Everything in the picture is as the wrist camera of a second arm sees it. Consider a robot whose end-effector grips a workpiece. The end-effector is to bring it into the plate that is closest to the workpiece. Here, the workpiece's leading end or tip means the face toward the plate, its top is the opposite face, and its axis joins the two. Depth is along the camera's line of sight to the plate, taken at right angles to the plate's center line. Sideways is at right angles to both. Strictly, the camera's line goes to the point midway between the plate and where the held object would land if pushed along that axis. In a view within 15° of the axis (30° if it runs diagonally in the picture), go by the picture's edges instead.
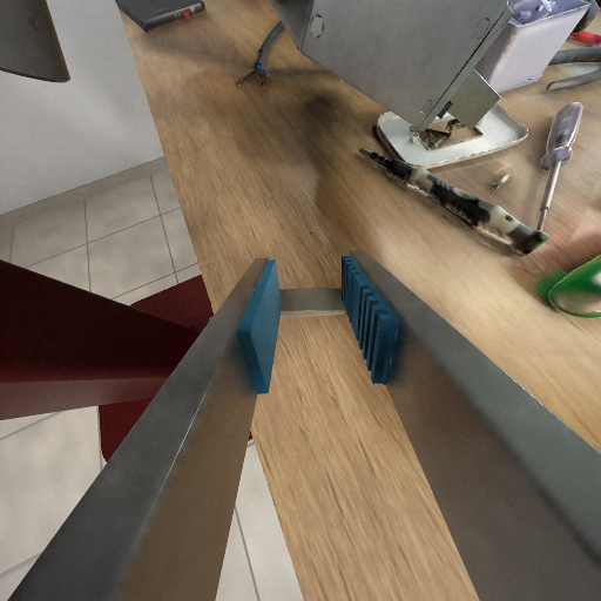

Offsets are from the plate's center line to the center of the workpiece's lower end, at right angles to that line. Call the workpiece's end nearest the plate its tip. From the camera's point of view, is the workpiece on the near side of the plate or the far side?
The near side.
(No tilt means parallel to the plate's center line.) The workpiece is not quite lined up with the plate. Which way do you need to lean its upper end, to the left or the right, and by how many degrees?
To the right, 7°
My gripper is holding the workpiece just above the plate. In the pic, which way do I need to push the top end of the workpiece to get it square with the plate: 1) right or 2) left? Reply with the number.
1
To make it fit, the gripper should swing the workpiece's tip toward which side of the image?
Left
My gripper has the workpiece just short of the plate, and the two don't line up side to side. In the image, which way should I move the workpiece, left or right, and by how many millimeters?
Left, 8.4 mm
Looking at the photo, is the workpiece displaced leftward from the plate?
No
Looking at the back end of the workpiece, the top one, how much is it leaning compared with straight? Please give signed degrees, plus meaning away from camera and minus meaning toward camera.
-5°
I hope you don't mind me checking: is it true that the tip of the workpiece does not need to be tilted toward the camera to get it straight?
No
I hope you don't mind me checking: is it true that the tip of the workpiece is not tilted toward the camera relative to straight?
Yes
